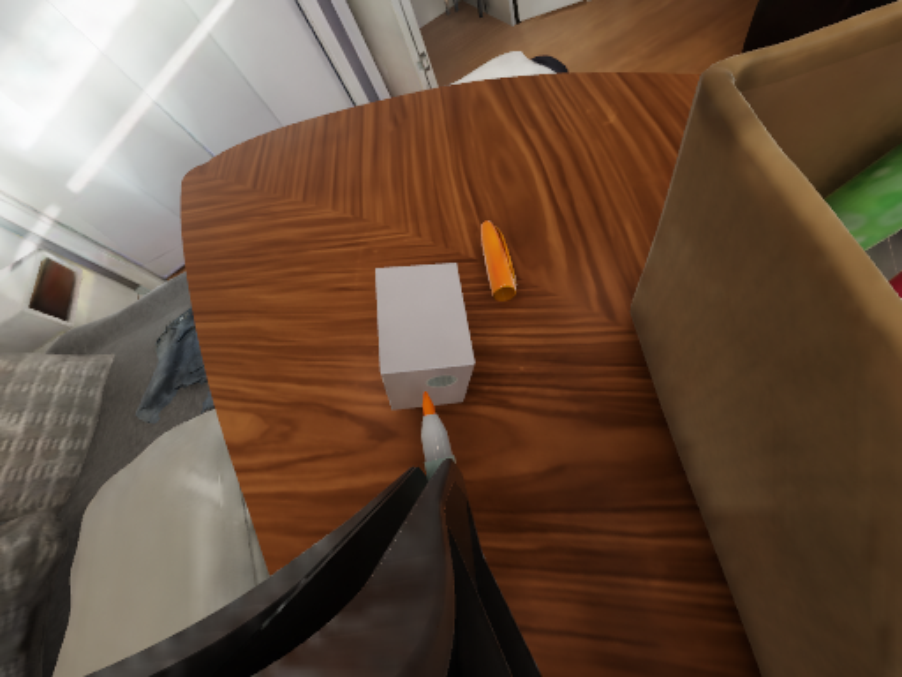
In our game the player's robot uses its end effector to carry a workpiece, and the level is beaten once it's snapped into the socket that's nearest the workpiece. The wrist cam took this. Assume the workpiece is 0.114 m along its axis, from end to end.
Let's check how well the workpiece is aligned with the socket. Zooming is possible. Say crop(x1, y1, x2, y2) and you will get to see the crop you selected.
crop(330, 340, 510, 520)
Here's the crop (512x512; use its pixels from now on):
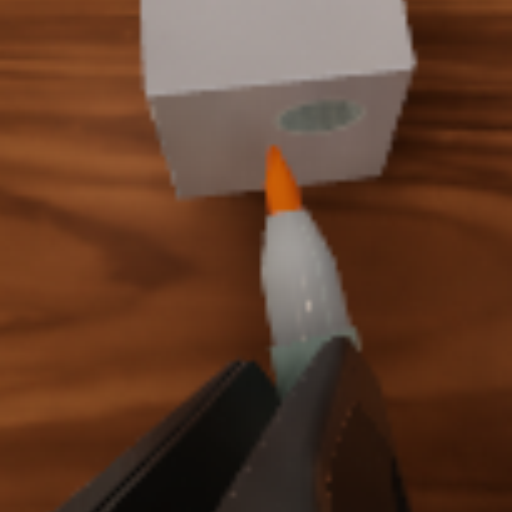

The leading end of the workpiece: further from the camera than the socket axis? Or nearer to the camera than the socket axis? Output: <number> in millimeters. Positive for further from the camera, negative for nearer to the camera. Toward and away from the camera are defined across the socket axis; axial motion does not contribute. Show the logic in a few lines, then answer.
Leading end at (272, 144), socket at (320, 117)
Gap along the axis ≈ 4.6 mm
Pushed straight in, it lands at (268, 113)
Its miss has a component of 10.8 px nearer to the camera
Scale that way ≈ 2.51 px/mm
Offset = 10.8 / 2.51 = 4.3 mm
Answer: -4.3

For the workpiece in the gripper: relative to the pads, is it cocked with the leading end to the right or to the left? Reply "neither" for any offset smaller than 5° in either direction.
neither

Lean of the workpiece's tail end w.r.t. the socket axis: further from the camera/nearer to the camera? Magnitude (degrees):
Further, 14°

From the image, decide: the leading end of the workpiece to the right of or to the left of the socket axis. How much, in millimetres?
Left, 7.1 mm

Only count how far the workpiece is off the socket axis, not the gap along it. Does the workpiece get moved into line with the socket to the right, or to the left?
right

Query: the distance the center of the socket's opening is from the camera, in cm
14.3 cm

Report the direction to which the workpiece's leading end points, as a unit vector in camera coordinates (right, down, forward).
[-0.22, -0.95, 0.22]

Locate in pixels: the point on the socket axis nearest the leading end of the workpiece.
(324, 147)
